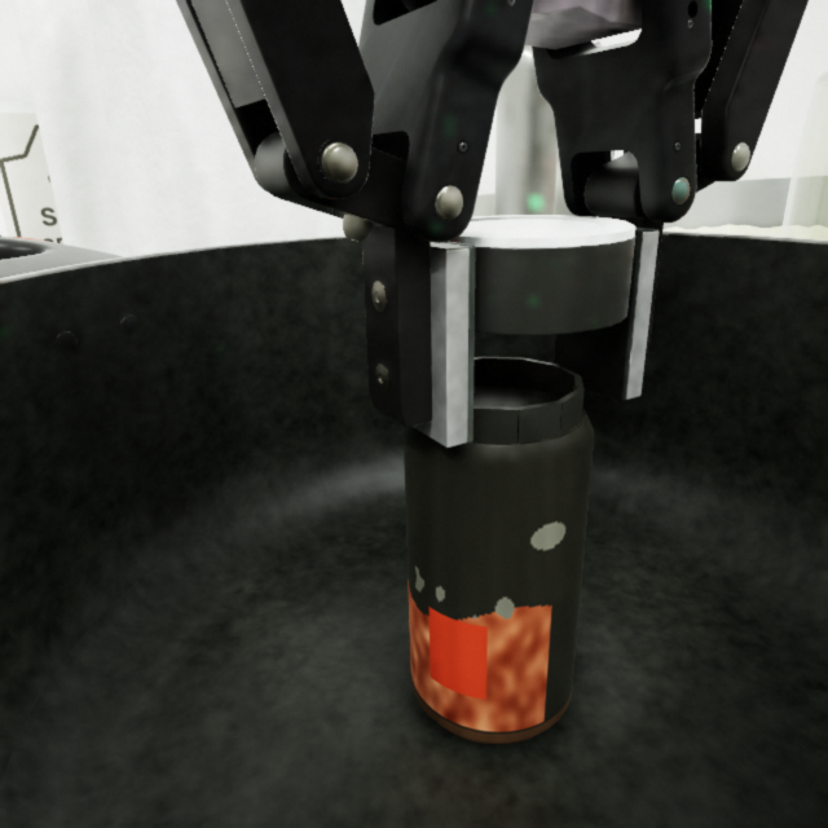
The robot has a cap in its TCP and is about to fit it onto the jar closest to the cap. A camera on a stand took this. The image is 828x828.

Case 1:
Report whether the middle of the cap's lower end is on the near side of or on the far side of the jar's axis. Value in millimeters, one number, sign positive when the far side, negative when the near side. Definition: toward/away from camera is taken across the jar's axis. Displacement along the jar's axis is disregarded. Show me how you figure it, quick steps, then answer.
Leading end at (521, 309), jar at (498, 379)
Gap along the axis ≈ 14.8 mm
Pushed straight on, it lands at (518, 378)
Its miss has a component of 1.7 px to the far side
Scale that way ≈ 1.48 px/mm
Offset = 1.7 / 1.48 = 1.1 mm
Answer: 1.1

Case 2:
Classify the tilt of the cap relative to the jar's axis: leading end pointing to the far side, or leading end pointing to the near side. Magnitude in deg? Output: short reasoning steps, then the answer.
Leading end at (521, 309)
10 mm back along its center line: (523, 260)
If it were straight, that would be at (523, 259)
The difference has a component of 0.0 px to the near side
At about 0.72 px/mm, that's 0.0 / 0.72 = 0.0 mm
Its back end leans asin(0.0 / 10) = 0° that way
Answer: 0°
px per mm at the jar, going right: 4.8
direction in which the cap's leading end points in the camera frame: [0.02, 0.93, 0.37]
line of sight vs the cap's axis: 78°
